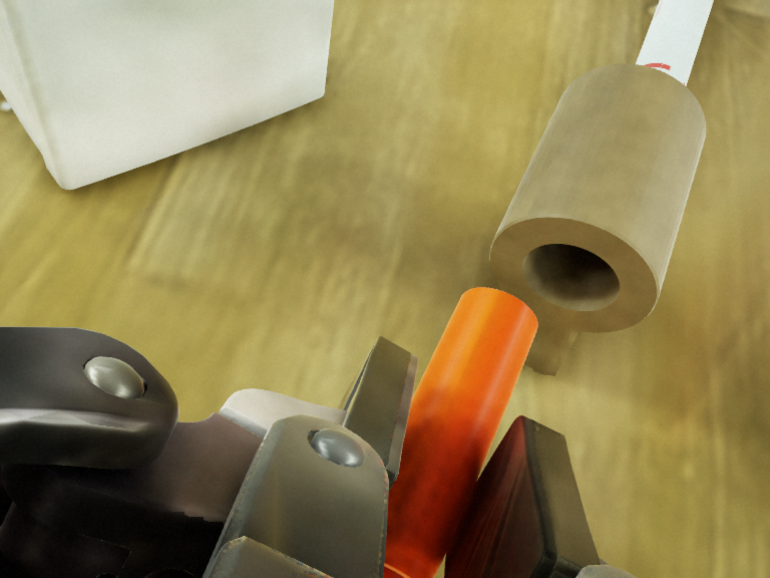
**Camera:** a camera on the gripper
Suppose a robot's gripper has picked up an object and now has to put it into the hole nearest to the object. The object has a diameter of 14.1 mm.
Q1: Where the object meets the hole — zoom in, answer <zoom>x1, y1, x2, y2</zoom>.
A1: <zoom>330, 138, 770, 578</zoom>
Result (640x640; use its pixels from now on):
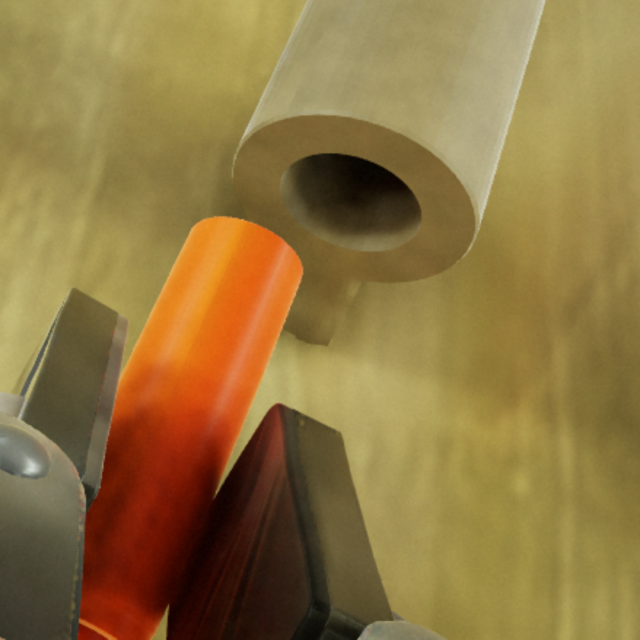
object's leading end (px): [246, 253]
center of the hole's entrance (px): [349, 204]
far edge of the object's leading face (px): [236, 281]
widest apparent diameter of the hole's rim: 146 px
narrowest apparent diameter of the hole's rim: 90 px
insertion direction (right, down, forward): [0.41, -0.74, 0.54]
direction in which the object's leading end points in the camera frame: [0.42, -0.77, 0.49]
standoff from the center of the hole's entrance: 10.8 mm
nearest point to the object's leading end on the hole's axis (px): [322, 273]
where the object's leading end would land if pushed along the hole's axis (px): [275, 187]
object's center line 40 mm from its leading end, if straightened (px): [111, 561]
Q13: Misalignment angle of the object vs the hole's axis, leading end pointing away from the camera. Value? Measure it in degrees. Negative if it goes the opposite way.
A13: -4
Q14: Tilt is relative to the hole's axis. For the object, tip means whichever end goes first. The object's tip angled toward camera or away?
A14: toward
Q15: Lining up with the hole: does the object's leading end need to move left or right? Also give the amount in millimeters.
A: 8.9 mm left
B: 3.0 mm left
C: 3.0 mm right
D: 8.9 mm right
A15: D
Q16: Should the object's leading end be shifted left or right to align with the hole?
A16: right
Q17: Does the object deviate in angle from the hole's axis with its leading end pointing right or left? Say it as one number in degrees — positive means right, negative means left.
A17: 0
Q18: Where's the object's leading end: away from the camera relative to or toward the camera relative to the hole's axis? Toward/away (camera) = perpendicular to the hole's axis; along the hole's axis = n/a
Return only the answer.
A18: away
